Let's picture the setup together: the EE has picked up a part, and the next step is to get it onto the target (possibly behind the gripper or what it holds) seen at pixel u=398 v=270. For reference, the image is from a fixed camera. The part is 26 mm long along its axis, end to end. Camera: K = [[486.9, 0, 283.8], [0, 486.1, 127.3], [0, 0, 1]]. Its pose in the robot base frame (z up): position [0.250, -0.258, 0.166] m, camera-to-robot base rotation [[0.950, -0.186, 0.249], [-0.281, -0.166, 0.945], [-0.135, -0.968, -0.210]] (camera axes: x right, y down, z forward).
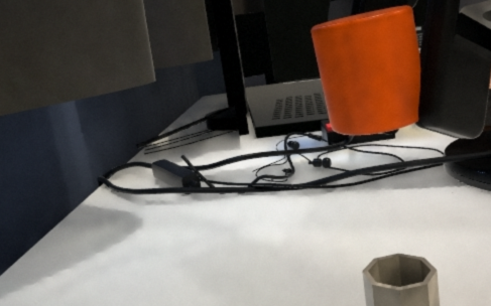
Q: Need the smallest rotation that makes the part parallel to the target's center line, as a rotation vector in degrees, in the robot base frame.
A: [0, 5, 0]
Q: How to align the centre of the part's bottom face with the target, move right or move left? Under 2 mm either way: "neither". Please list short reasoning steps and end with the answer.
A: Bottom at (379, 120), target at (398, 270)
Gap along the axis ≈ 40.7 mm
Pushed straight on, it lands at (393, 266)
Its miss has a component of 5.1 px left
Scale that way ≈ 3.81 px/mm
Offset = 5.1 / 3.81 = 1.3 mm
Answer: neither
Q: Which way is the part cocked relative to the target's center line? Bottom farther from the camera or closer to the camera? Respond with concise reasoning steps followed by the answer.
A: If it were straight, the part would be seen about 77° from end-on
It's seen about 75° from end-on
Its back end leans 77 - 75 = 2° closer to the camera, so its bottom points farther from the camera
Answer: Farther
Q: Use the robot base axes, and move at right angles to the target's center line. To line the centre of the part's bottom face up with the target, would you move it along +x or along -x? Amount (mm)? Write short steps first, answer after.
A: Move right ≈ 1.3 mm, along [0.90, -0.44, 0.00]
Move farther from the camera ≈ -1.9 mm, along [0.44, 0.90, 0.00]
x: 1.3 × 0.9 + -1.9 × 0.44 = 0.3 mm
Answer: +x, 0.3 mm
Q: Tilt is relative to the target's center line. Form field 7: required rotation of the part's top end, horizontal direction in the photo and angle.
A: Right, 5°
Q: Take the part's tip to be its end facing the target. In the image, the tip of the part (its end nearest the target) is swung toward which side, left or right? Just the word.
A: right
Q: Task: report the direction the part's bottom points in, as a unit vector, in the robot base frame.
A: [0.09, 0.00, -1.00]
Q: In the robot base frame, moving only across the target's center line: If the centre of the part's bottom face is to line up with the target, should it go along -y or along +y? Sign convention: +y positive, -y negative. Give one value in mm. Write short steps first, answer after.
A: Move right ≈ 1.3 mm, along [0.90, -0.44, 0.00]
Move farther from the camera ≈ -1.9 mm, along [0.44, 0.90, 0.00]
y: 1.3 × -0.44 + -1.9 × 0.9 = -2.3 mm
Answer: -2.3
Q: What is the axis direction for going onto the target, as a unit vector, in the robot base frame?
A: [0.00, 0.00, -1.00]
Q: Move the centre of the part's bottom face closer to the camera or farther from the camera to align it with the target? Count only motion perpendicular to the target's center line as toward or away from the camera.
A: Closer
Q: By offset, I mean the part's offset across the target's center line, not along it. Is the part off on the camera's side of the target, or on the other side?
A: the other side
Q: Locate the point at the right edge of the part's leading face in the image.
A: (428, 112)
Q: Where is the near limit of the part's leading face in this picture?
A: (380, 134)
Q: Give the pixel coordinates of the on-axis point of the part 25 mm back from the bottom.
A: (360, 21)
